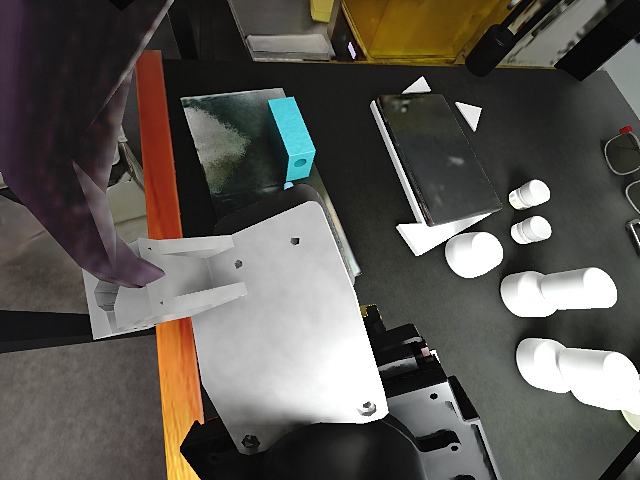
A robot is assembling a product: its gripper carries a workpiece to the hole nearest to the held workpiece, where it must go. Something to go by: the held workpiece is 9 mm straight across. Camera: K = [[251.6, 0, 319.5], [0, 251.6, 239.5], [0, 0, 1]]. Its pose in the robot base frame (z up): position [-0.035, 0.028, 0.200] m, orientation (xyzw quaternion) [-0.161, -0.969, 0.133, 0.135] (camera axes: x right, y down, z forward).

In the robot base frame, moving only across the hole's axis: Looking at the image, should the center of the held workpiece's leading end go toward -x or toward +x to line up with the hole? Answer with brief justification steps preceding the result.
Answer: Move to the right ≈ 15.2 mm, along [-0.95, 0.00, 0.31]
Move further from the camera ≈ -7.9 mm, along [-0.31, 0.00, -0.95]
x: 15.2 × -0.95 + -7.9 × -0.31 = -12.0 mm
Answer: -x
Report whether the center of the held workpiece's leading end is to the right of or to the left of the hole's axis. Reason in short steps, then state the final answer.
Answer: Leading end at [287, 184], hole at [300, 162]
Gap along the axis ≈ 9.2 mm
Pushed straight in, it lands at [284, 174]
Its miss has a component of 19.1 px to the left
Scale that way ≈ 1.26 px/mm
Offset = 19.1 / 1.26 = 15.2 mm
Answer: left
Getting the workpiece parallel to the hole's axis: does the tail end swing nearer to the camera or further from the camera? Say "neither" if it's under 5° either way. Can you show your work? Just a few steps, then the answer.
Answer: If it were straight, the workpiece would be seen about 64° from end-on
It's seen about 65° from end-on
Its tail end leans 65 - 64 = 1° further from the camera, so its leading end points nearer to the camera
Answer: neither
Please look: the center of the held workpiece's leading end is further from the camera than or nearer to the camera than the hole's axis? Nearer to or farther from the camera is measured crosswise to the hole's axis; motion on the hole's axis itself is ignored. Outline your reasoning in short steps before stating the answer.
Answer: Leading end at [287, 184], hole at [300, 162]
Gap along the axis ≈ 9.2 mm
Pushed straight in, it lands at [284, 174]
Its miss has a component of 5.1 px further from the camera
Scale that way ≈ 0.64 px/mm
Offset = 5.1 / 0.64 = 8.0 mm
Answer: further
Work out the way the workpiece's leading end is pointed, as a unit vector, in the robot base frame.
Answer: [0.01, -1.00, 0.03]
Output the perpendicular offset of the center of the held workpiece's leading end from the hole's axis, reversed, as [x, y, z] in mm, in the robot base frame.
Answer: [-12.1, 0.0, 12.2]
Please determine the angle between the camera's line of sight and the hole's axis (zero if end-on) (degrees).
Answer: 60°
